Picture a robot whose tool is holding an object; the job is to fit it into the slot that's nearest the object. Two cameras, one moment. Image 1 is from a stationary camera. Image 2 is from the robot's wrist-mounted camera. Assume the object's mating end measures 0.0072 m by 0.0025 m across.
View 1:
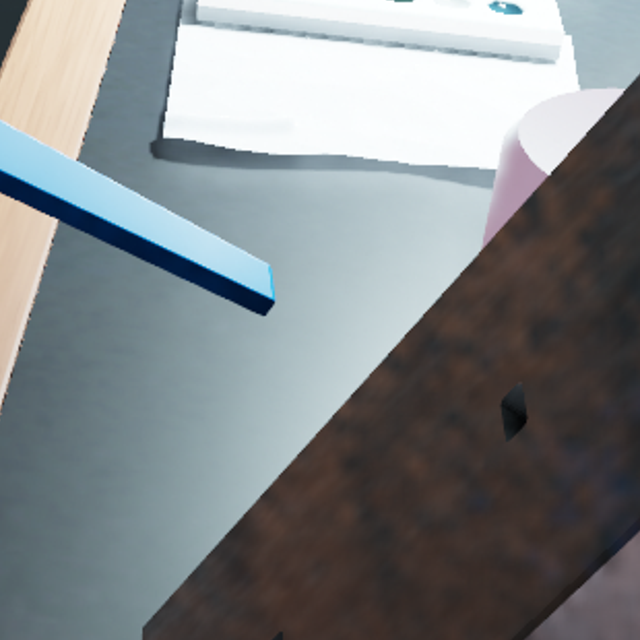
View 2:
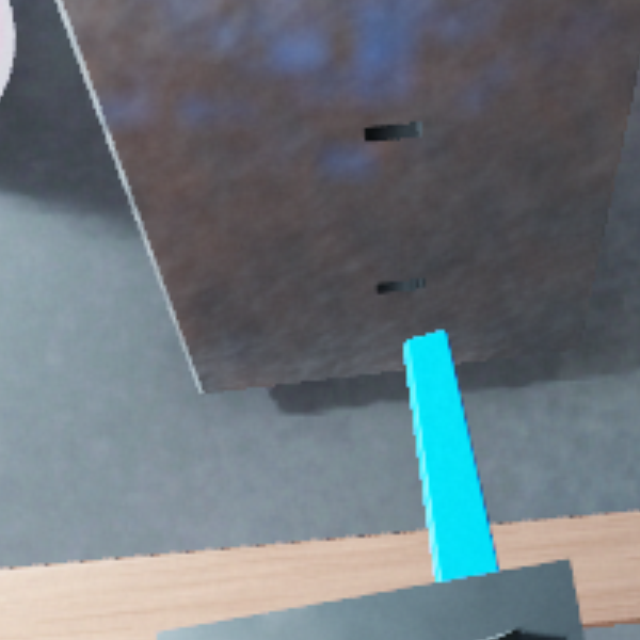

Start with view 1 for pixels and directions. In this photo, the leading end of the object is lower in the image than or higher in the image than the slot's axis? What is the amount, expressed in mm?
lower, 3.4 mm

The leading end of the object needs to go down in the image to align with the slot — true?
no

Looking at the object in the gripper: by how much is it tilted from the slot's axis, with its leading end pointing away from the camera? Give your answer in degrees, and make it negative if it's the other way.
-1

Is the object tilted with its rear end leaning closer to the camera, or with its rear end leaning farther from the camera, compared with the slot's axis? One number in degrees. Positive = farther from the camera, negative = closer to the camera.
+1

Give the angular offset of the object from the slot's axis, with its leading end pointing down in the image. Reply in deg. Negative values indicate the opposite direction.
-6

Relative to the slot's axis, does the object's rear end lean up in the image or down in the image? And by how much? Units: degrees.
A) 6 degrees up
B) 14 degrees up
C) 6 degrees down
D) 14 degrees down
C

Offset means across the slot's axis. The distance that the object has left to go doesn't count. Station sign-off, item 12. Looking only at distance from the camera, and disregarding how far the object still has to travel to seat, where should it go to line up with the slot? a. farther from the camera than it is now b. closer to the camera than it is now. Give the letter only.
b

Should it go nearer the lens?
Yes
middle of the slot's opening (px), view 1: [513, 411]
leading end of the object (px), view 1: [272, 293]
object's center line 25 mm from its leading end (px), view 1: [55, 184]
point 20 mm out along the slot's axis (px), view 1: [367, 316]
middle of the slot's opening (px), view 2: [393, 132]
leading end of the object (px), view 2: [424, 334]
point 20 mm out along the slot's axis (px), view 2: [414, 258]
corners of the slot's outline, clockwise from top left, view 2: [363, 127], [423, 121], [423, 136], [364, 142]
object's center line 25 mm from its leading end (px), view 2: [456, 509]
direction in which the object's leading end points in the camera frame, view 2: [-0.19, -0.97, 0.18]
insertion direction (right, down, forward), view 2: [-0.17, -0.94, 0.28]
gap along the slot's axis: 29.7 mm
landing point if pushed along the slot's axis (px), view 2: [394, 147]
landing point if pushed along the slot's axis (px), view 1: [491, 434]

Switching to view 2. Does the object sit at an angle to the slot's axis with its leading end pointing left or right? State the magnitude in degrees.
left, 1 degree
